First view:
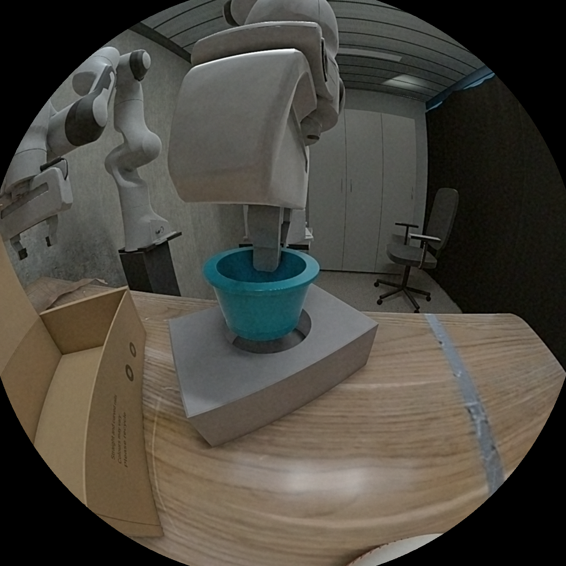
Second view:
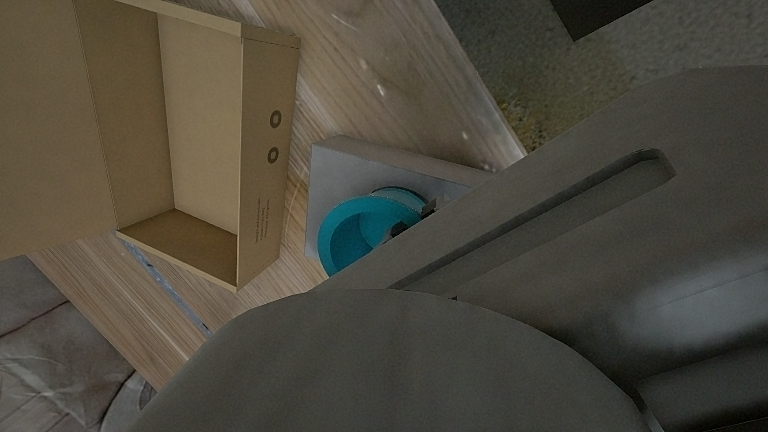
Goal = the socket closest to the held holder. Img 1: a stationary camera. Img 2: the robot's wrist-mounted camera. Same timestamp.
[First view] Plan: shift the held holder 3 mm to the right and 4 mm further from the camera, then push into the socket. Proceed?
Not yet. That move goes the wrong way. Tilt the held holder's rear end 4° to the left, pivoting on its leading end. Move the held holder 3 mm to the right and 4 mm nearer to the camera. Then push it straight in.
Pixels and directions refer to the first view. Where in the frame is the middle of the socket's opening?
x=267, y=322
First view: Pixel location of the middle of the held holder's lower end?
x=262, y=316
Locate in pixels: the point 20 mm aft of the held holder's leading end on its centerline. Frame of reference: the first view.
x=261, y=292
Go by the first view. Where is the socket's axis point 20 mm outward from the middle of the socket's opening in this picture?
x=265, y=299
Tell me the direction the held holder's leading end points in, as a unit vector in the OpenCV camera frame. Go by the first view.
[-0.03, 0.89, 0.45]
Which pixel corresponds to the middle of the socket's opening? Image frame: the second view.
x=396, y=230
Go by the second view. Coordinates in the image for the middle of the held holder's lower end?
x=394, y=225
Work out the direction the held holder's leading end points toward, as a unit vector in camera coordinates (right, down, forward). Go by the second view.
[0.27, -0.43, 0.86]
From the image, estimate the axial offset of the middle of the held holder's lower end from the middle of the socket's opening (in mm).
3
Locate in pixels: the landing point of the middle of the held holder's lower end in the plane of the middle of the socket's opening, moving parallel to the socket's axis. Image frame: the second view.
x=395, y=223
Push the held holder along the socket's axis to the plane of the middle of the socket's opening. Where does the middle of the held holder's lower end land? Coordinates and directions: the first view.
x=262, y=319
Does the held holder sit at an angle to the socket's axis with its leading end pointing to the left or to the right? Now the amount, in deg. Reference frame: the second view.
2° left
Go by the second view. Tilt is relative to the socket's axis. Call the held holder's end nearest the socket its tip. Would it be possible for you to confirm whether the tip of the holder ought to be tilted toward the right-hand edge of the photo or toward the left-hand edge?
It ought to be tilted toward the right-hand edge.
